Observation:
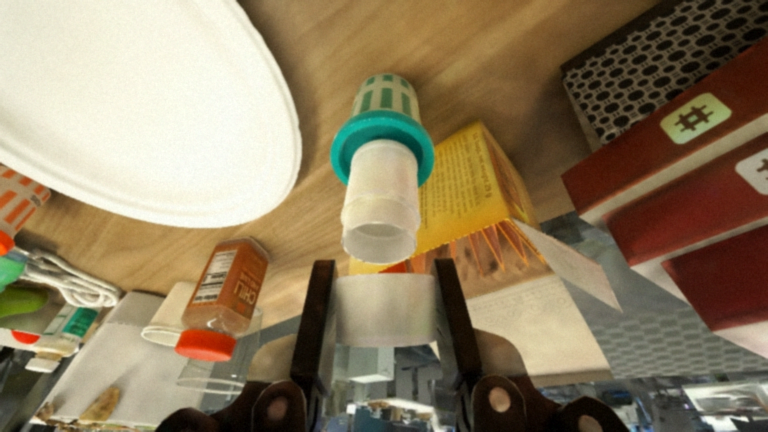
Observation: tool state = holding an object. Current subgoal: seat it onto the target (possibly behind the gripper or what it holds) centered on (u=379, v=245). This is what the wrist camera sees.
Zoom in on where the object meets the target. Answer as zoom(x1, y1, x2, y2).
zoom(290, 80, 560, 350)
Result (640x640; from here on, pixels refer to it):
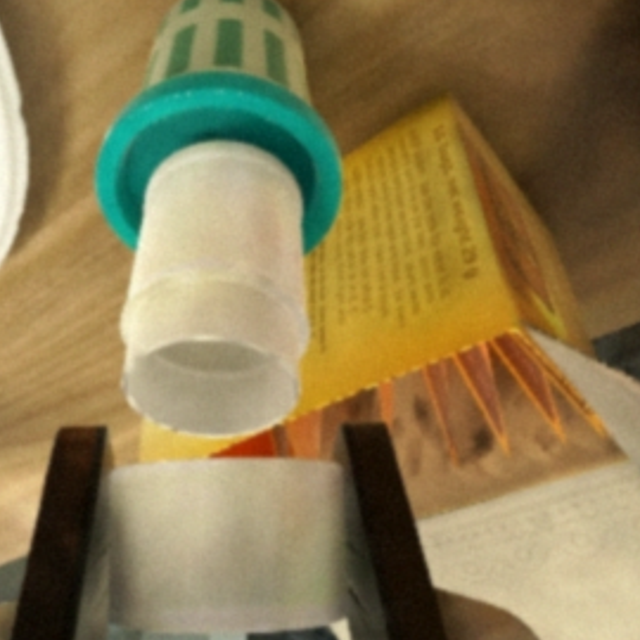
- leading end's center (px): (226,469)
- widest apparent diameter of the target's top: 179 px
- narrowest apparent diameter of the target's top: 101 px
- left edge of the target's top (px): (120,389)
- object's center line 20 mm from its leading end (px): (229,621)
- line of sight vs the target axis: 56 degrees
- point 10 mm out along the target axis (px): (208,446)
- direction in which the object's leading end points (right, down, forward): [-0.02, -0.96, 0.29]
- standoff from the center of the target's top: 17.5 mm
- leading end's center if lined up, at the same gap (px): (205,490)
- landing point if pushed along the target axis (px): (229,369)
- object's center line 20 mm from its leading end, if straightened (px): (221,615)
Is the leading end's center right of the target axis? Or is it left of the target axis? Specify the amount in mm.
right, 2.9 mm
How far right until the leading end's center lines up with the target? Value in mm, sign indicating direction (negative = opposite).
-2.9
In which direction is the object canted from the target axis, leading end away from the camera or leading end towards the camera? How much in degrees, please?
towards, 22 degrees
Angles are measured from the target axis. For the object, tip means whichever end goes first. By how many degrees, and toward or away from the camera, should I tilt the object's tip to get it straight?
22 degrees, away from the camera.
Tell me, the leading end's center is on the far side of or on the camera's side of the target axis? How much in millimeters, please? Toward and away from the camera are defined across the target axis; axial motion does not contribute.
camera's side, 6.9 mm
